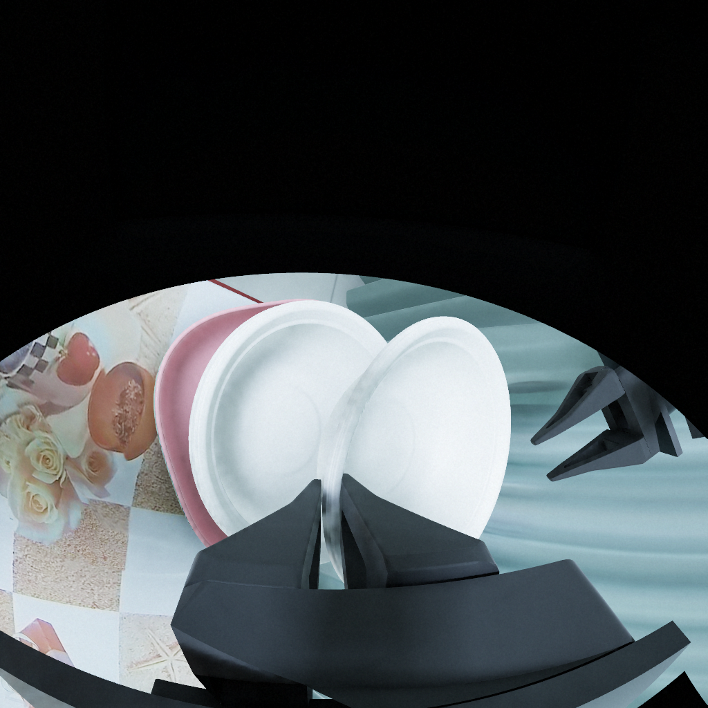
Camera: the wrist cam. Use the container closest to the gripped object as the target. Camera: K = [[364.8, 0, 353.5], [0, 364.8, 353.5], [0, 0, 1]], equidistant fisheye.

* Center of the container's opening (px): (328, 437)
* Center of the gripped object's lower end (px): (379, 450)
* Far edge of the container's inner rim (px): (408, 447)
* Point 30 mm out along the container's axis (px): (372, 442)
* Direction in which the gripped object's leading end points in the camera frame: [-0.67, -0.03, 0.74]
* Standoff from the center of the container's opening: 9.0 mm
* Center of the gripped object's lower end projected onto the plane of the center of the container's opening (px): (367, 448)
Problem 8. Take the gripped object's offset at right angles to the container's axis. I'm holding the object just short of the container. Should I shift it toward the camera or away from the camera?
I should shift it toward the camera.
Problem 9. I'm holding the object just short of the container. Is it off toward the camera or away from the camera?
It's off away from the camera.
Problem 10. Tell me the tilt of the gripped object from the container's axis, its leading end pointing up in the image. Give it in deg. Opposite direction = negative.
+6.8
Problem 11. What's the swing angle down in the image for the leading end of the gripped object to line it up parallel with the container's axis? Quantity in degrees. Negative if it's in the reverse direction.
+6.8
